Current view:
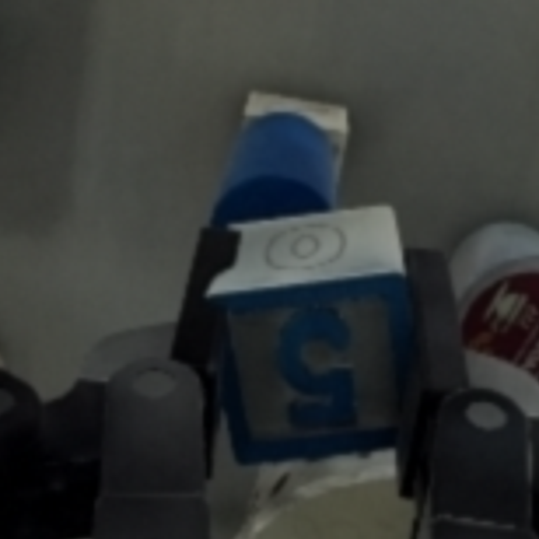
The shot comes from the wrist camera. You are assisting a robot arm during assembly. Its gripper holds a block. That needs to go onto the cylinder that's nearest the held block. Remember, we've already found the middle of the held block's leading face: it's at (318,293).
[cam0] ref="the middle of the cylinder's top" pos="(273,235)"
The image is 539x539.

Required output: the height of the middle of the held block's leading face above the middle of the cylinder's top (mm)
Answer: 48.8
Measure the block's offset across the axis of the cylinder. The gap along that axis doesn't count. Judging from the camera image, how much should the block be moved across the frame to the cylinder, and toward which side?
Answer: 9.7 mm toward the left
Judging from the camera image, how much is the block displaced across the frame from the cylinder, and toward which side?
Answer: 9.7 mm toward the right
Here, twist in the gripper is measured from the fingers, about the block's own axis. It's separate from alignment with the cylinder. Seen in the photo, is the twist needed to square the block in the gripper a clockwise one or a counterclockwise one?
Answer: It's a clockwise twist.
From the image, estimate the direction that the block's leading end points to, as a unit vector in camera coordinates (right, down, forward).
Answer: [0.03, -0.36, 0.93]
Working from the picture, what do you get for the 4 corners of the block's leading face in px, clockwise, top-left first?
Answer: (222,225), (392,204), (409,358), (249,376)
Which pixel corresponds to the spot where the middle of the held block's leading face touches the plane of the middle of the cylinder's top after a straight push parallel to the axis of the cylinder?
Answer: (318,201)
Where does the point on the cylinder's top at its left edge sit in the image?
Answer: (208,231)
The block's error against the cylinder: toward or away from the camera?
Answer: Toward
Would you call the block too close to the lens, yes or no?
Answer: Yes
